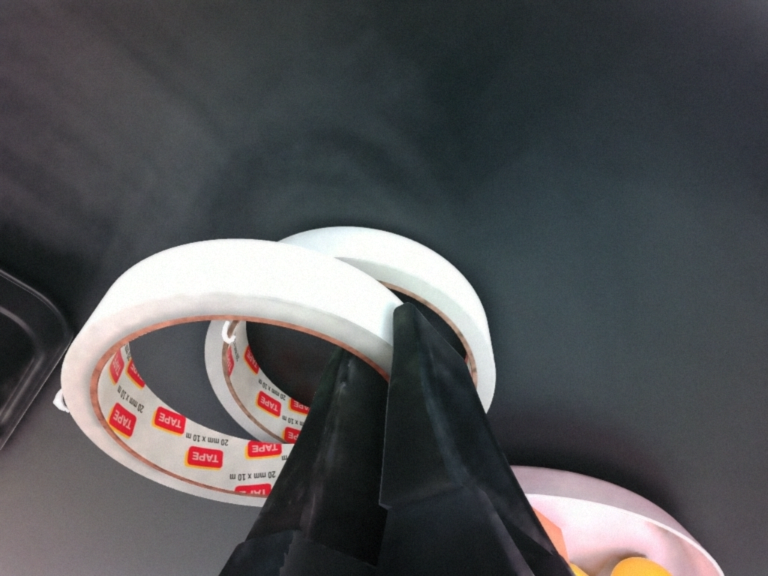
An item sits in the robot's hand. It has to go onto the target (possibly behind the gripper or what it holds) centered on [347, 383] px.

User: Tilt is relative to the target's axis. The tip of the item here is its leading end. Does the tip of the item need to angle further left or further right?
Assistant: Further right

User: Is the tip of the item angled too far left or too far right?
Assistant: Too far left

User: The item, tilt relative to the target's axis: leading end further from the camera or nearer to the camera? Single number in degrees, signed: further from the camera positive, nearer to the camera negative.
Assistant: -6

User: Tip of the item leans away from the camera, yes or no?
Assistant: No

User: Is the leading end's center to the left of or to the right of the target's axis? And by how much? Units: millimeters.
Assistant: Left, 23.1 mm

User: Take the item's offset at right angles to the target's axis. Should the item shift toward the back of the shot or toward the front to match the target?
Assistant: Toward the back

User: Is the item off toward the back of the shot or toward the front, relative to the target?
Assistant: Toward the front
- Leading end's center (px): (270, 371)
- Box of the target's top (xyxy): [203, 257, 494, 472]
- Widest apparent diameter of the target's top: 293 px
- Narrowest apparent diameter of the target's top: 212 px
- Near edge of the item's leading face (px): (297, 244)
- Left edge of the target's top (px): (202, 343)
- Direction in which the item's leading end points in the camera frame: [0.01, -0.65, 0.76]
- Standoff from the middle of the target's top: 9.3 mm
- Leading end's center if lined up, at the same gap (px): (343, 405)
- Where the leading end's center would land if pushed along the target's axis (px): (278, 349)
